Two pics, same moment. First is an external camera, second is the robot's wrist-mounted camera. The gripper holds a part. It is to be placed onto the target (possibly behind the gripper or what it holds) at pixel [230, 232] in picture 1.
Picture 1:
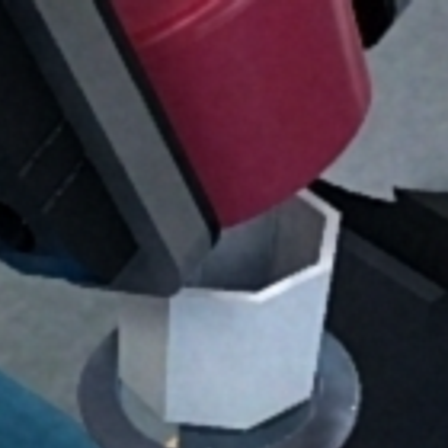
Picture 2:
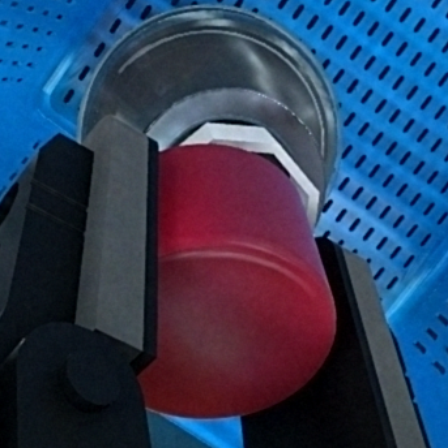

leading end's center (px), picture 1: (231, 140)
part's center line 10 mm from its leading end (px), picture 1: (200, 54)
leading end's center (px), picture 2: (199, 234)
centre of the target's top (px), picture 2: (238, 217)
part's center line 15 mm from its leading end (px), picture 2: (208, 309)
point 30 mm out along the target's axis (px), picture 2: (263, 284)
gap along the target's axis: 7 mm
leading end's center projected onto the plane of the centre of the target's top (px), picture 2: (196, 222)
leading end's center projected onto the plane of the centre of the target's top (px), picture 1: (227, 199)
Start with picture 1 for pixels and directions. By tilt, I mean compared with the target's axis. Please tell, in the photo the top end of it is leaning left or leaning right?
left
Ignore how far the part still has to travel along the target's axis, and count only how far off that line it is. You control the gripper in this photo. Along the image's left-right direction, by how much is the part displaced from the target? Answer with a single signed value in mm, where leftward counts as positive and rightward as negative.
+1 mm
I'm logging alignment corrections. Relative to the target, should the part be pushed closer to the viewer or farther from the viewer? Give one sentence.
It should be pushed closer to the viewer.
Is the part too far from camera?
Yes
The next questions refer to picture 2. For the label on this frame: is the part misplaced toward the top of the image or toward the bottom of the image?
Bottom
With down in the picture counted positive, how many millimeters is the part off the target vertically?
1 mm
